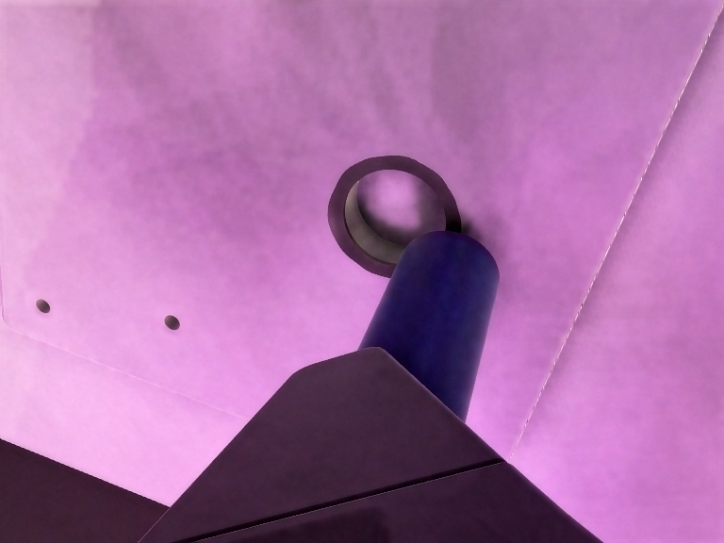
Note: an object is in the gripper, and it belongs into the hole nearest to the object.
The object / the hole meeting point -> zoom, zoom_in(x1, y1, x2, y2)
zoom_in(250, 20, 670, 440)
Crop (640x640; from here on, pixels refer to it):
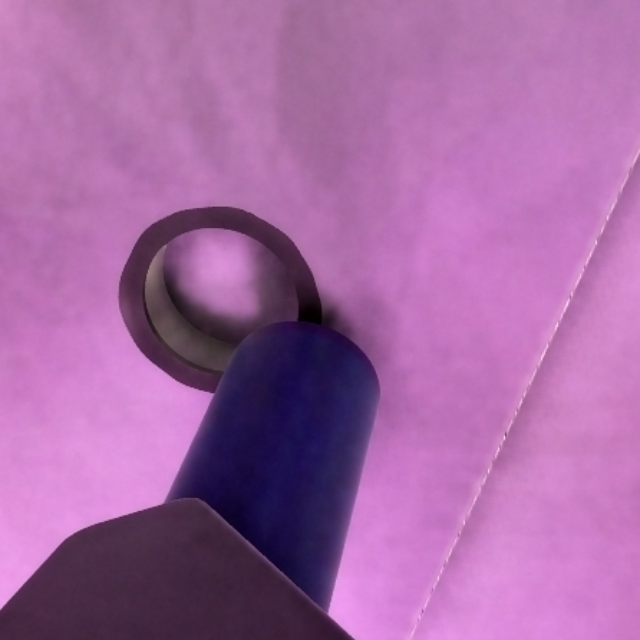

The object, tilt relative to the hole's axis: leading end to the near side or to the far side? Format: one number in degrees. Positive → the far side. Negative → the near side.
-6

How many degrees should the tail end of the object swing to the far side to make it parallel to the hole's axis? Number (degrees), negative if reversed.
-6

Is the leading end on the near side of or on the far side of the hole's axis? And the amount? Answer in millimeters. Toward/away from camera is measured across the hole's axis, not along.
2.3 mm to the far side

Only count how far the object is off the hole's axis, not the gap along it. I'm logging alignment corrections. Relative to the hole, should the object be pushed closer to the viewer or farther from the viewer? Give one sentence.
It should be pushed closer to the viewer.
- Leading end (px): (303, 385)
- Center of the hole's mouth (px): (219, 304)
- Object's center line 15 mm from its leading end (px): (271, 474)
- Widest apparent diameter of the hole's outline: 159 px
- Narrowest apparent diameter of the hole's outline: 142 px
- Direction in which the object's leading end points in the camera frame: [0.29, -0.55, 0.78]
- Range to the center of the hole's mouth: 11.4 cm
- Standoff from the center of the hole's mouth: 4.2 mm
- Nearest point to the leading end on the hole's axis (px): (209, 320)
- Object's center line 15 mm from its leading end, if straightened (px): (275, 461)
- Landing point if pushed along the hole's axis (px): (309, 366)
